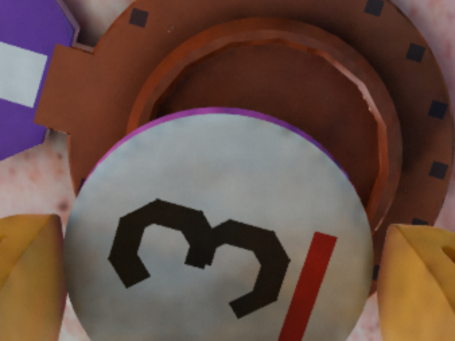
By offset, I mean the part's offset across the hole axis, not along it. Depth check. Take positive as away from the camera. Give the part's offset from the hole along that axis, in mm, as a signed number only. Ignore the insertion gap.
+1.3
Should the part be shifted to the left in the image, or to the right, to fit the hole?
It should be shifted to the right.
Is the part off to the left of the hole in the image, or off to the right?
It's off to the left.
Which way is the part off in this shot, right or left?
It's off to the left.
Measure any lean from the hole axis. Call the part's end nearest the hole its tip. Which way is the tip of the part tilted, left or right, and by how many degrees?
Right, 2 degrees
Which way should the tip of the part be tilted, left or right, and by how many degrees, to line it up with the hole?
Left, 2 degrees
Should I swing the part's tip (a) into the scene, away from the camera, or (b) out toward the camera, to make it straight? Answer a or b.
a
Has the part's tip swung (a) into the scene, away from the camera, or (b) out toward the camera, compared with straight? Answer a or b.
b
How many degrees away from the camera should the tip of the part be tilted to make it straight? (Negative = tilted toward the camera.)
3°
